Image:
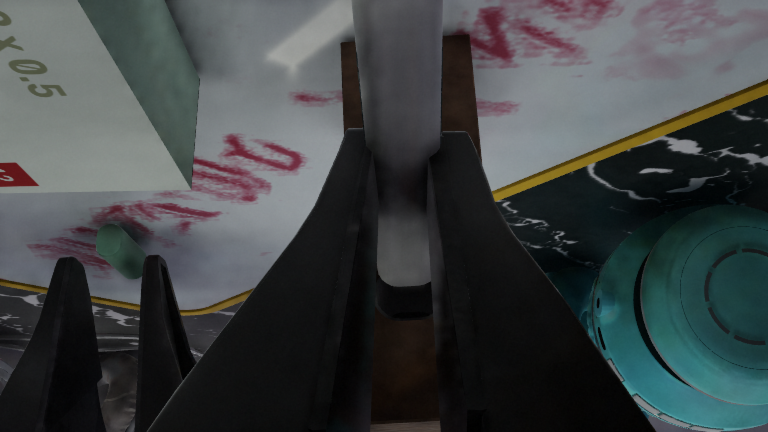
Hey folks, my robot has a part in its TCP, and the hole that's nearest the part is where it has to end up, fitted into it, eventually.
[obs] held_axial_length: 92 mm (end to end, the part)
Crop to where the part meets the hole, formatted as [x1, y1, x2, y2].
[250, 90, 490, 330]
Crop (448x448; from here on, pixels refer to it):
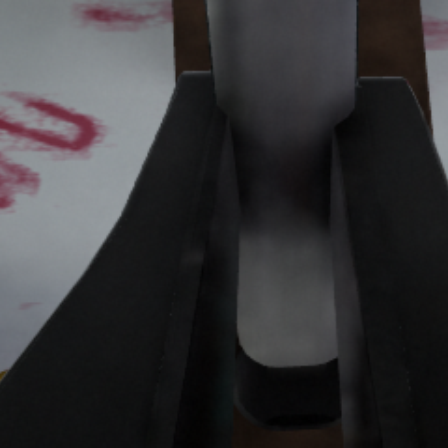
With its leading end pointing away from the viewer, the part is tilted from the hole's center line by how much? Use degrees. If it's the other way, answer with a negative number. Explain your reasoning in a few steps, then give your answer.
If it were straight, the part would be seen about 18° from end-on
It's seen about 29° from end-on
Its tail end leans 29 - 18 = 11° away from the viewer, so its leading end points toward the viewer
Final answer: -11
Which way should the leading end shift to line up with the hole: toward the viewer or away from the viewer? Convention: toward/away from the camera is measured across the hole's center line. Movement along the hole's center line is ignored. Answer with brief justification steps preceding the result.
Leading end at [294, 333], hole at [298, 379]
Gap along the axis ≈ 1.2 mm
Pushed straight in, it lands at [294, 336]
Its miss has a component of 43.1 px away from the viewer
Scale that way ≈ 8.18 px/mm
Offset = 43.1 / 8.18 = 5.3 mm
Final answer: Toward
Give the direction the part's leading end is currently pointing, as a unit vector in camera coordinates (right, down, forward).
[0.04, 0.54, 0.84]
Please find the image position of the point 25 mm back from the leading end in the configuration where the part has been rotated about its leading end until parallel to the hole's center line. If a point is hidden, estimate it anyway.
[291, 259]
